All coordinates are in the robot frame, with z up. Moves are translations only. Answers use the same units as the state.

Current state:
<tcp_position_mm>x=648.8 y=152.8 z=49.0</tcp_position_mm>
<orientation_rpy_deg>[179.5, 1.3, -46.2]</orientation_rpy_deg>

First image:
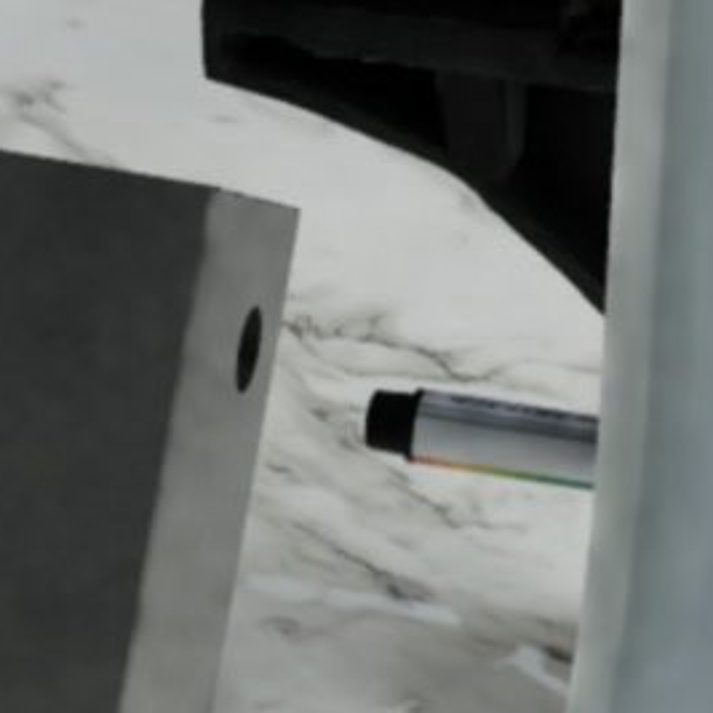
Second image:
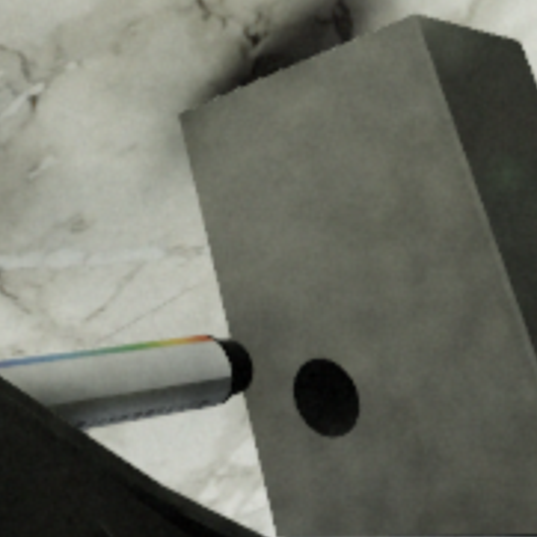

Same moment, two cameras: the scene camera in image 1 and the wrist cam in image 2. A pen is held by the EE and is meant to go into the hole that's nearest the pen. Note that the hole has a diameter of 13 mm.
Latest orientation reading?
[179.5, 1.3, -46.2]
